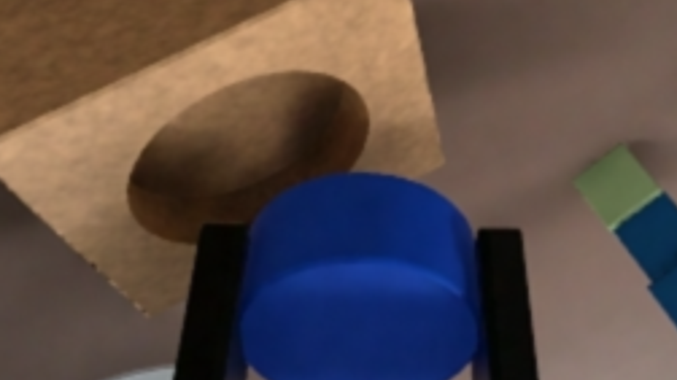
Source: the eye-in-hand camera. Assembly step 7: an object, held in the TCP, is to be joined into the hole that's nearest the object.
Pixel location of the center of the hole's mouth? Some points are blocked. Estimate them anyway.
(255, 163)
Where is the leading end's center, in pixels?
(361, 254)
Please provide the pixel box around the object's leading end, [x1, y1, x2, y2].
[246, 173, 475, 322]
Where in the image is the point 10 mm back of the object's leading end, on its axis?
(360, 303)
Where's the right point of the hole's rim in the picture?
(367, 107)
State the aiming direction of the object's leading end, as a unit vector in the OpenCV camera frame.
[-0.03, -0.62, 0.78]
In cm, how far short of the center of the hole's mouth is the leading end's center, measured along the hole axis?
1.21 cm
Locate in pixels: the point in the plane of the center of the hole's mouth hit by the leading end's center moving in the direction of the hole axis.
(332, 199)
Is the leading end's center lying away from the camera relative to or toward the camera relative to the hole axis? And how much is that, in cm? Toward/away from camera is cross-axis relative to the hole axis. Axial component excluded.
1.99 cm away
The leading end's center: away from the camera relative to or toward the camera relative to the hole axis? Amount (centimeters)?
1.99 cm away
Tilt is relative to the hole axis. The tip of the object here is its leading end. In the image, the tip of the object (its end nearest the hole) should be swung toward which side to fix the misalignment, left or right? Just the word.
left
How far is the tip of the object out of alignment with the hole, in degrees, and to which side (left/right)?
23 degrees, right
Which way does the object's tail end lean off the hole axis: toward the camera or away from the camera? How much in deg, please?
16 degrees toward
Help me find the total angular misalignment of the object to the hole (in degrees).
28
